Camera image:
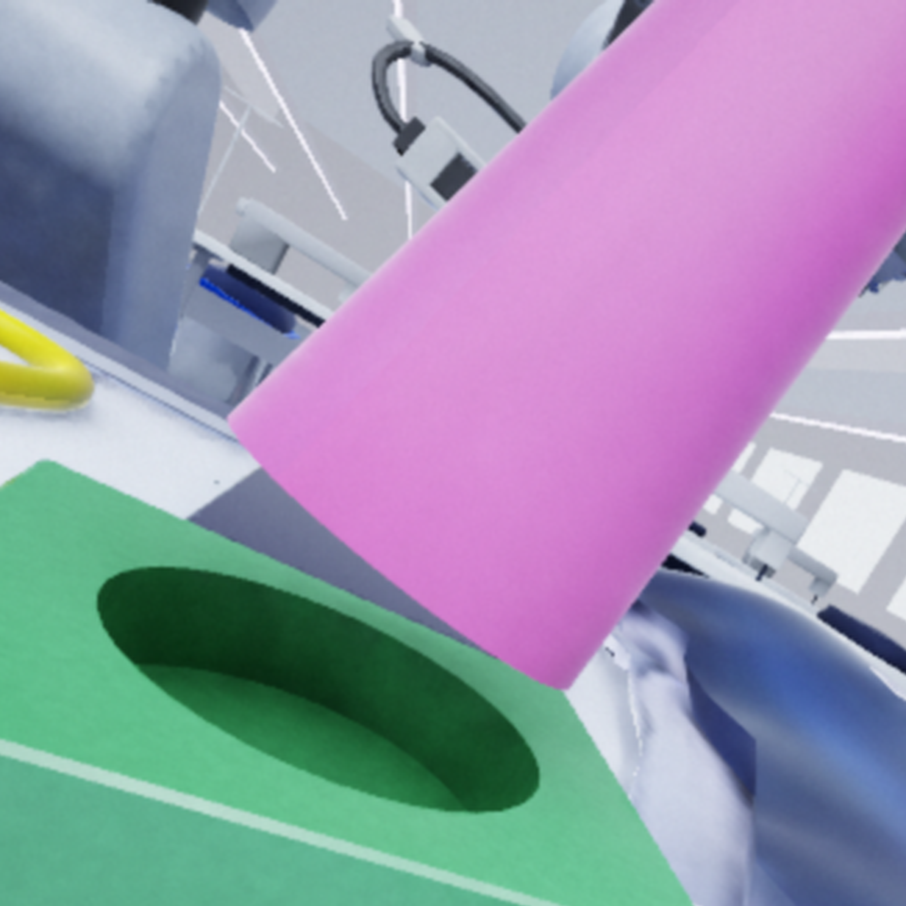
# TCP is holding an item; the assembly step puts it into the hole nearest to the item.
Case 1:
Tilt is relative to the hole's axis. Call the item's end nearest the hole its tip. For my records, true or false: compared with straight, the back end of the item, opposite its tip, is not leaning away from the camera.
False
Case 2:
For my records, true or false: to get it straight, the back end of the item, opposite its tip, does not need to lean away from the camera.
True
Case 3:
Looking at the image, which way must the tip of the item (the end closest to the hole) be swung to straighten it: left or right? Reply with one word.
right
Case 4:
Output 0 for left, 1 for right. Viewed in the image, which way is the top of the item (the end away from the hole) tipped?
1
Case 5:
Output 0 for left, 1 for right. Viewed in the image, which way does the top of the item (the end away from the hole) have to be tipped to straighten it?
0
